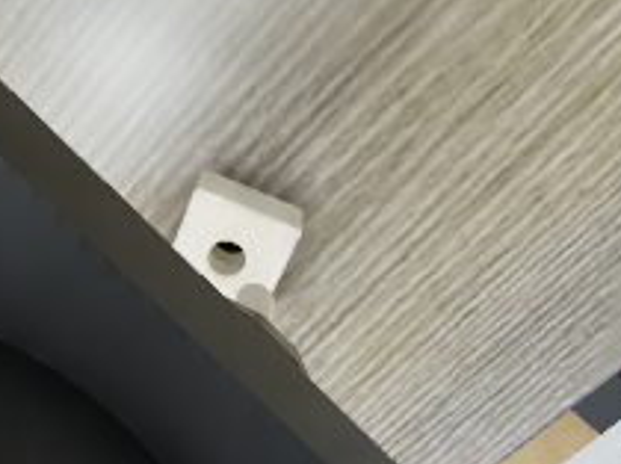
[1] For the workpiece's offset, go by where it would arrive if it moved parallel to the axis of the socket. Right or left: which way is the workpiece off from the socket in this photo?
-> It's off to the right.
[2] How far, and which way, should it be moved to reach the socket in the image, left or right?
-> 8.7 mm left
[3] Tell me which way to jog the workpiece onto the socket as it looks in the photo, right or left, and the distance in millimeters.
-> Left, 8.7 millimeters
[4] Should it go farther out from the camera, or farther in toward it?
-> Farther out from the camera, 2.3 mm.
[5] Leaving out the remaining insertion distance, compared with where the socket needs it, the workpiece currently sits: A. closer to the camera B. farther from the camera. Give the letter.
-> A
